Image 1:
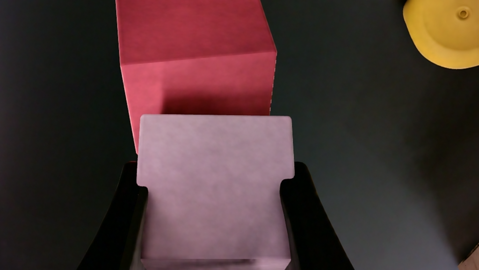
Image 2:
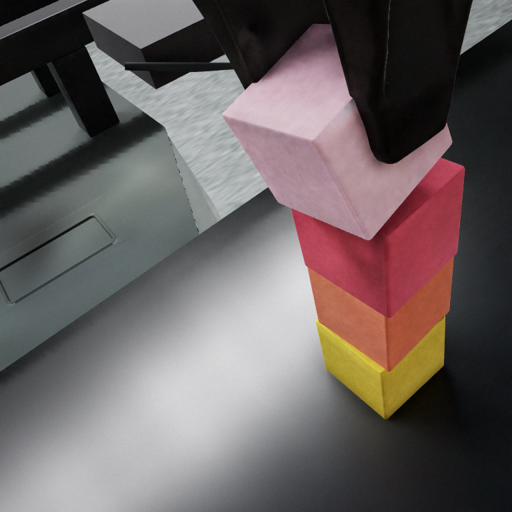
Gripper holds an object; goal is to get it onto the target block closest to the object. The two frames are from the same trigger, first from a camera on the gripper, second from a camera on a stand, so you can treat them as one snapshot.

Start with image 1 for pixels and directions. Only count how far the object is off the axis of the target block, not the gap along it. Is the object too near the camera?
No

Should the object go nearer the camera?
Yes

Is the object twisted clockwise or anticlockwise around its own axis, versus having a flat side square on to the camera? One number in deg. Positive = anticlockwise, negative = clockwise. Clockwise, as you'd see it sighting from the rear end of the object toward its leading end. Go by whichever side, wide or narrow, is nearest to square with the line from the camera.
-1

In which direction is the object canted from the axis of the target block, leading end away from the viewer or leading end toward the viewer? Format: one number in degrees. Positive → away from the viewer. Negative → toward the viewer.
-13

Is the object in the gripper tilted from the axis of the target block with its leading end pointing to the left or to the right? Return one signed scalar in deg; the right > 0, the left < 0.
10

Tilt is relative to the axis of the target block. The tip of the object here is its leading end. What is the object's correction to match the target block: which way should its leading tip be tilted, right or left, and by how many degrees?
Left, 10 degrees

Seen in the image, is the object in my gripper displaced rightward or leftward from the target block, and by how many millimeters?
Rightward, 1.6 mm

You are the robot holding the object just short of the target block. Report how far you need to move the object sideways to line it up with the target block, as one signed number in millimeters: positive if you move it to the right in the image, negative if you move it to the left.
-1.6 mm
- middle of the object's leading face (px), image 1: (214, 143)
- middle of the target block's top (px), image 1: (202, 108)
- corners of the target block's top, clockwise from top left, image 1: (118, 65), (279, 49), (267, 142), (136, 157)
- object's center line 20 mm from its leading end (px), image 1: (214, 219)
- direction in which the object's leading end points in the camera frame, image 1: [-0.02, -0.91, 0.41]
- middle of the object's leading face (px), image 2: (360, 175)
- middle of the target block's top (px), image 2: (372, 177)
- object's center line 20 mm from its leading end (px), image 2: (332, 118)
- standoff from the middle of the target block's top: 6.3 mm
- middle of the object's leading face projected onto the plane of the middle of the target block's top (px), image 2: (362, 193)
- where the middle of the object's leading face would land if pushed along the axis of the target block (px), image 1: (211, 124)

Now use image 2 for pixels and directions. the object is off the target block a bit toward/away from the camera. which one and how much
toward, 6.7 mm

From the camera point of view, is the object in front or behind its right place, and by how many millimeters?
In front, 6.7 mm
